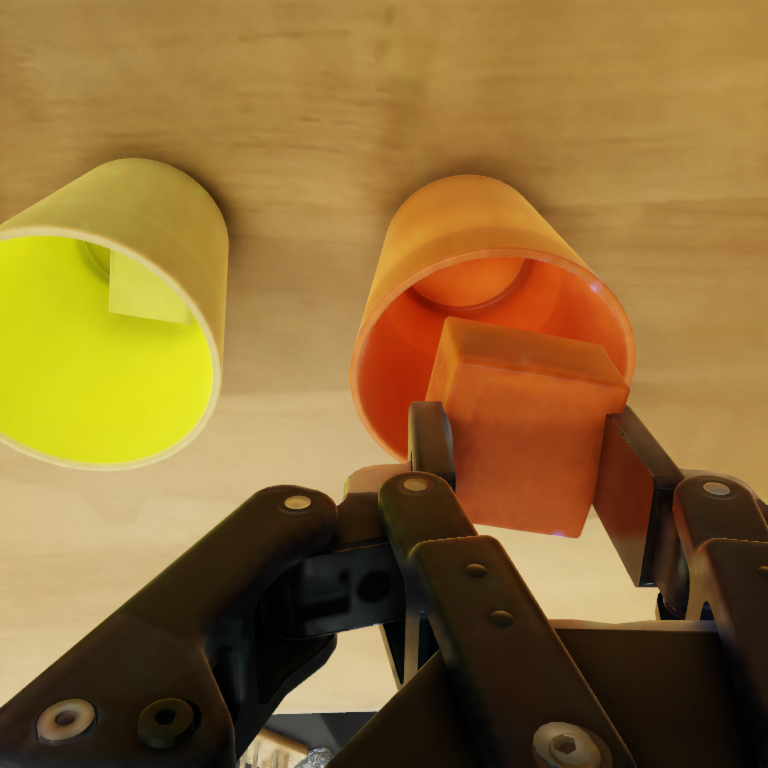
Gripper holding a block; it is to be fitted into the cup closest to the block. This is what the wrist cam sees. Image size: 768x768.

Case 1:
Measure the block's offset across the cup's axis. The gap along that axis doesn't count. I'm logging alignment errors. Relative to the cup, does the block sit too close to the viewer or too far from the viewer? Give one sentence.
It sits too close to the viewer.
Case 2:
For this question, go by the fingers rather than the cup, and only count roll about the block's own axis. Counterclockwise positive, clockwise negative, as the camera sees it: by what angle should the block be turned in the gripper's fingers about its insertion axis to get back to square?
10°
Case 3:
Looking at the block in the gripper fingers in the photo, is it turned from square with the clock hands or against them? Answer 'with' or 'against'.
with
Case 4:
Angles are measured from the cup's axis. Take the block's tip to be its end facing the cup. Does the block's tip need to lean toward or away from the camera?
It needs to lean toward the camera.
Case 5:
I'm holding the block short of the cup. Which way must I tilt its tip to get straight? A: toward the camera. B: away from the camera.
A
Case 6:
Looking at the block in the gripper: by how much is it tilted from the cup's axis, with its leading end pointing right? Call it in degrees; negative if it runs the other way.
-3
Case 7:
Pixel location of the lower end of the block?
(504, 400)
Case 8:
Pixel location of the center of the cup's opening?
(492, 378)
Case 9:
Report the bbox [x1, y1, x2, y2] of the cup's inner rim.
[358, 257, 626, 479]
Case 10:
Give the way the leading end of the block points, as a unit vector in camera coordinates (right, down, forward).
[0.00, -0.38, 0.93]
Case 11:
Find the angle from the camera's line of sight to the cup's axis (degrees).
35 degrees
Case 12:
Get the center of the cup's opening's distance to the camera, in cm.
21.3 cm
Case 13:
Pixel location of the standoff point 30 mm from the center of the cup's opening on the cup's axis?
(507, 448)
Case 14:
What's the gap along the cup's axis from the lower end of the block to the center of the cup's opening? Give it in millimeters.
24.1 mm
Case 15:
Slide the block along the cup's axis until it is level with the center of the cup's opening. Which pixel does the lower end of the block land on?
(491, 347)
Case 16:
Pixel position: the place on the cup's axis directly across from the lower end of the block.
(504, 433)
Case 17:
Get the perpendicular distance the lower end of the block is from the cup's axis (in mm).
10.2 mm
